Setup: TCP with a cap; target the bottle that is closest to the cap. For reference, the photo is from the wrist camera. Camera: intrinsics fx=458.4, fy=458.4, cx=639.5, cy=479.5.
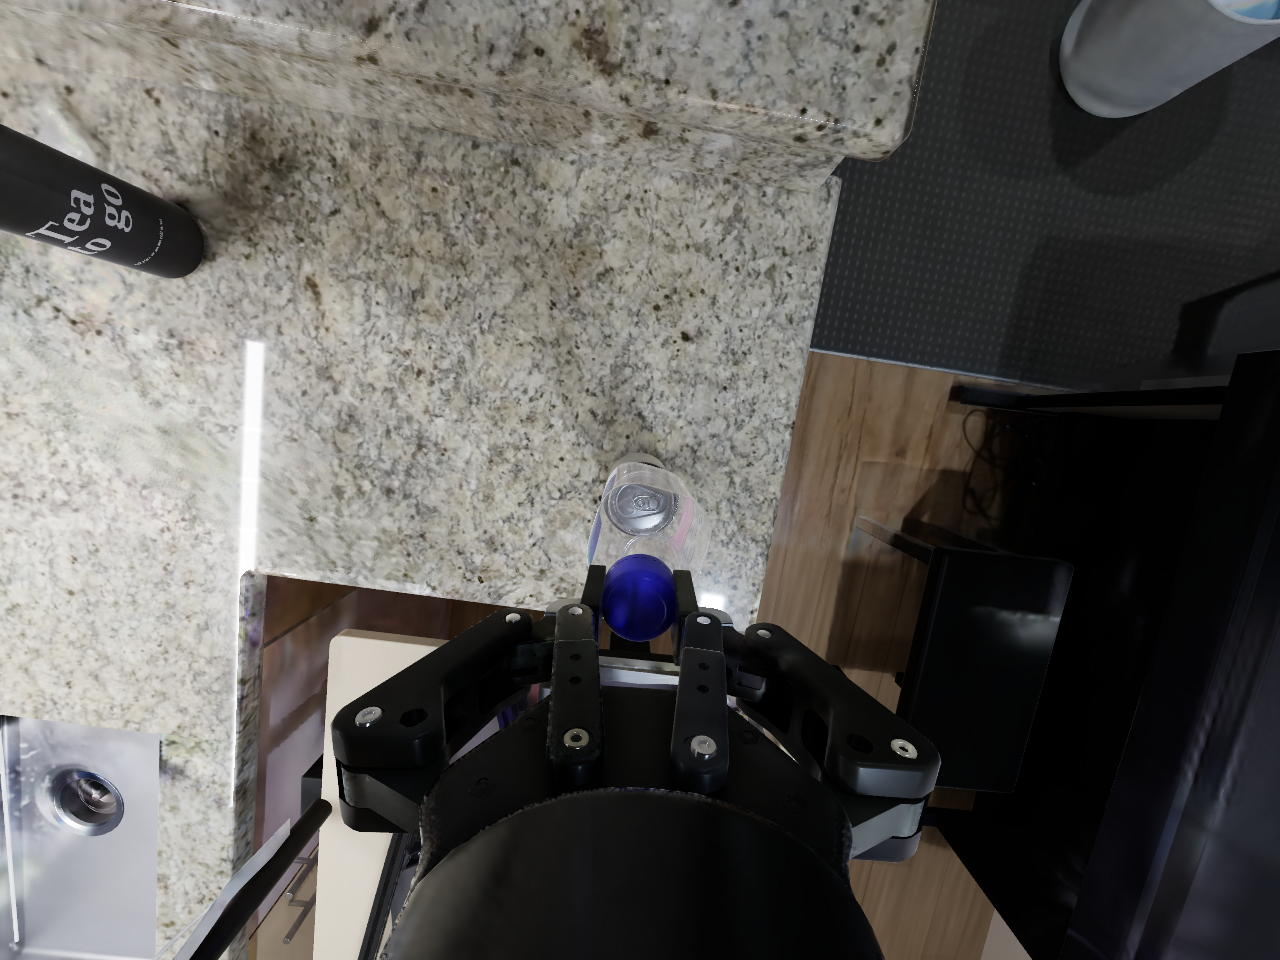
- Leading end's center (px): (639, 587)
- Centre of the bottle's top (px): (654, 579)
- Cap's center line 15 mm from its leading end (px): (639, 604)
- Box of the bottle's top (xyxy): [626, 551, 683, 606]
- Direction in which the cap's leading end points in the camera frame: [0.01, -0.20, 0.98]
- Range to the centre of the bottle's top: 20.8 cm
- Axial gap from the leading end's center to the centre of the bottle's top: 10.0 mm
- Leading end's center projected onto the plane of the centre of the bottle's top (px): (639, 579)

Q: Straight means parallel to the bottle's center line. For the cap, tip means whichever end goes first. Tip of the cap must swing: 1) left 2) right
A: 1

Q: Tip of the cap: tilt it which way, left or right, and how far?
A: 2° to the left

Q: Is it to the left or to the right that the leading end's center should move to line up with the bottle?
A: Right

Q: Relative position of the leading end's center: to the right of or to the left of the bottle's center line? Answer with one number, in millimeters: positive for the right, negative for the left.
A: -7.0

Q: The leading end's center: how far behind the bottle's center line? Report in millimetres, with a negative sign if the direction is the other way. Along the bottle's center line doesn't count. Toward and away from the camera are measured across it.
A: -0.8

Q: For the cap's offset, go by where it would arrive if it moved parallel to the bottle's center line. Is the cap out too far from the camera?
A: No

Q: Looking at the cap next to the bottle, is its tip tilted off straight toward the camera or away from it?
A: Its tip is tilted off toward the camera.

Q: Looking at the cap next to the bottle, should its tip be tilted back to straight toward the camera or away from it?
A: Its tip should be tilted back away from the camera.
